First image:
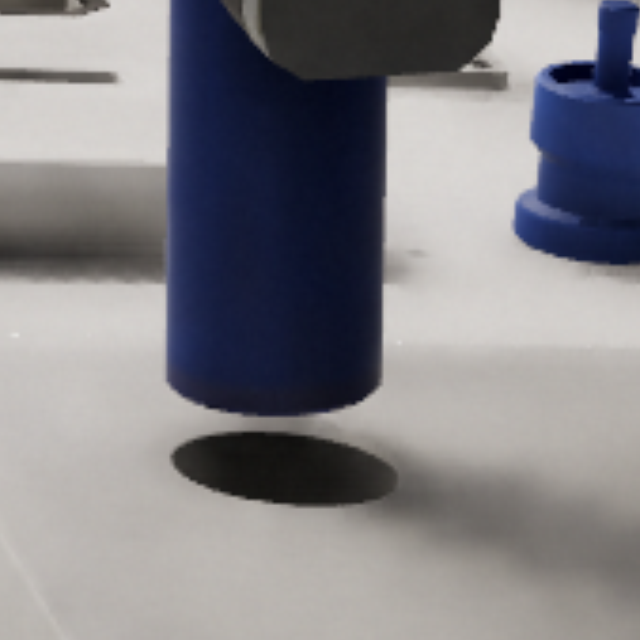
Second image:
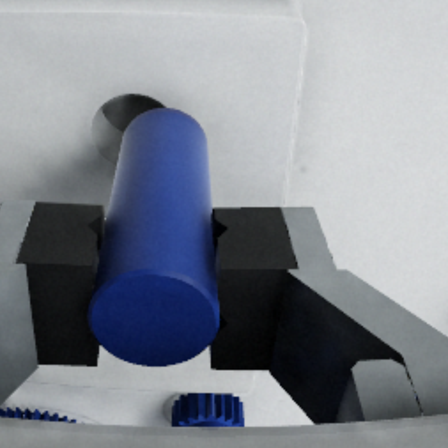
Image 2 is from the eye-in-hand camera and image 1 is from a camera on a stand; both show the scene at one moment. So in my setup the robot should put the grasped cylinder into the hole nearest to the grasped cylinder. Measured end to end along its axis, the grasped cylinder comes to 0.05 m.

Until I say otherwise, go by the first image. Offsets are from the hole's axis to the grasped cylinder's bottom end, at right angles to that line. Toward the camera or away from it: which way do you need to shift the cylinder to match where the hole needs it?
Toward
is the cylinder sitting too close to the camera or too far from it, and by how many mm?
too far from the camera, 6 mm
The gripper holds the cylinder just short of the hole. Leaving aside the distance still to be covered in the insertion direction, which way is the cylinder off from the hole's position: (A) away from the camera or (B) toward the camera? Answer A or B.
A
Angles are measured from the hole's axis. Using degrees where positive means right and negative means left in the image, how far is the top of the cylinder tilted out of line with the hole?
-5°
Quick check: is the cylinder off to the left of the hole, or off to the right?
It's off to the left.
